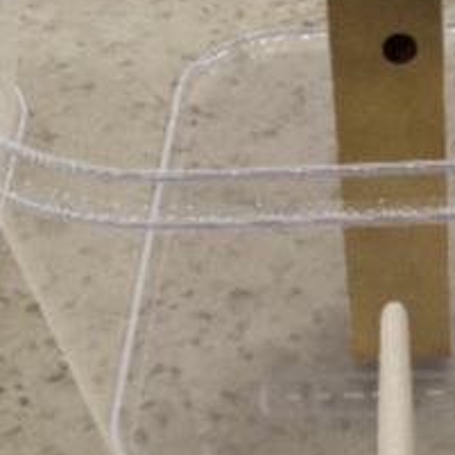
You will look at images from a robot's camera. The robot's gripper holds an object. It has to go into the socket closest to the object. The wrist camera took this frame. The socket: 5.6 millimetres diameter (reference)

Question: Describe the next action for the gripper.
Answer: Tilt the object's back end 3° toward the viewer, pivoting on its leading end. Shift the object 2.7 mm to the right. Then guide it straight in.
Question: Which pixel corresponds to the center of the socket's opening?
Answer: (399, 48)
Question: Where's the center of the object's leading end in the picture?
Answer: (394, 306)
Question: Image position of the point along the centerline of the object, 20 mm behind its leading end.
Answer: (396, 417)
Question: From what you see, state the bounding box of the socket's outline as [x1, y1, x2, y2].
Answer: [381, 33, 417, 63]
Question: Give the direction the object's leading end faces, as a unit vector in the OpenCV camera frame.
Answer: [-0.01, -0.67, 0.74]
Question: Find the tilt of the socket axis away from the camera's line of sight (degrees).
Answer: 31°
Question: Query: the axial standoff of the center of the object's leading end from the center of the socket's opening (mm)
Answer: 64.1 mm
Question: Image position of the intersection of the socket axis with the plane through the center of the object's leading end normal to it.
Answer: (415, 305)
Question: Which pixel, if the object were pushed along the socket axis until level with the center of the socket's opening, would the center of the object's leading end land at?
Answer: (382, 49)
